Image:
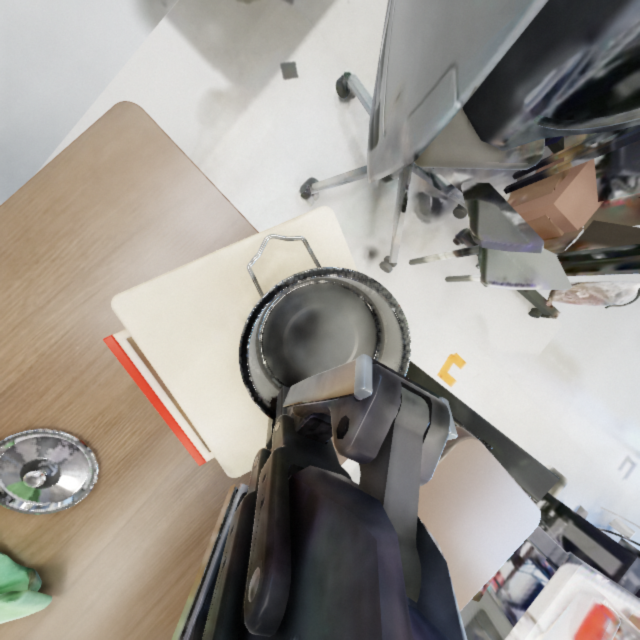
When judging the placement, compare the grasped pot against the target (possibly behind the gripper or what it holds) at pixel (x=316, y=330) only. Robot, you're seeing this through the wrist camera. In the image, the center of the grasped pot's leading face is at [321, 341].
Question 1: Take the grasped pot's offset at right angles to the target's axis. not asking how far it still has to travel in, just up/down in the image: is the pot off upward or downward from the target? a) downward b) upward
a
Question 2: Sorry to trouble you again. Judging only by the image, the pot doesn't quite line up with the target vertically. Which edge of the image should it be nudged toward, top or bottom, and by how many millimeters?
Top, 7 mm
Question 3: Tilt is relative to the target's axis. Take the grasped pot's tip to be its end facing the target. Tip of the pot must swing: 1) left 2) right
1
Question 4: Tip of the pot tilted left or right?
Right
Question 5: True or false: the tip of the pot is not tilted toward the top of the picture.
False
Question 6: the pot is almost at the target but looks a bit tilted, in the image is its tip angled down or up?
its tip is angled up.
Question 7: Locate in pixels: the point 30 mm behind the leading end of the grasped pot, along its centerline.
[329, 356]
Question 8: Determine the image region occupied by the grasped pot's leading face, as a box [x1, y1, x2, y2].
[258, 279, 379, 397]
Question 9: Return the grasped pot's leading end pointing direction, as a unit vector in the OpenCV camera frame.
[-0.15, -0.18, 0.97]
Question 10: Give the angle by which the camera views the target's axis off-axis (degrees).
15 degrees
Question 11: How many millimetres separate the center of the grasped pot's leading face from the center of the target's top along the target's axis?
Can't tell exactly at this size: probably 0 to 13 mm. A closer look would help.
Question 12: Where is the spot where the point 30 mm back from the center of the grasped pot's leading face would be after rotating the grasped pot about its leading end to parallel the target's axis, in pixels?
[332, 354]
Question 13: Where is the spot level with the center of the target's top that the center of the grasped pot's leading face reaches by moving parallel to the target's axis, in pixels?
[320, 340]
